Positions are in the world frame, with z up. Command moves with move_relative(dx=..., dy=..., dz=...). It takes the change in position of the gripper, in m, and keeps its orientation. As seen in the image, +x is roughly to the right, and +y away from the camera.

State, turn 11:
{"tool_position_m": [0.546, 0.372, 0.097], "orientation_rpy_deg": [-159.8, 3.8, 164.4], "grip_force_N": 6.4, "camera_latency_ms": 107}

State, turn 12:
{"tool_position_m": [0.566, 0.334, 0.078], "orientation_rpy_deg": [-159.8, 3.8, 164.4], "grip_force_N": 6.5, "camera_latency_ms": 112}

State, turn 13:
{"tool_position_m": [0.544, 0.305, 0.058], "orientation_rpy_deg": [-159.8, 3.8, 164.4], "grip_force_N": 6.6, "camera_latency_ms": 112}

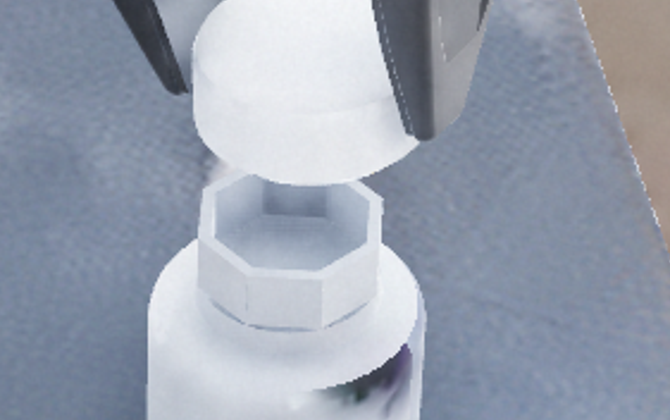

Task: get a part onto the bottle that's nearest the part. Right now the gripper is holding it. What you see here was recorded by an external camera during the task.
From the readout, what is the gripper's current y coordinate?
0.305 m
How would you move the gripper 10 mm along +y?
move_relative(dx=0.000, dy=0.010, dz=0.000)
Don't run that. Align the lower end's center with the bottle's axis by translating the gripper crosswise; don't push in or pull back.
move_relative(dx=-0.002, dy=-0.005, dz=0.000)
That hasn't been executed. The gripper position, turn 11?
[0.546, 0.372, 0.097]
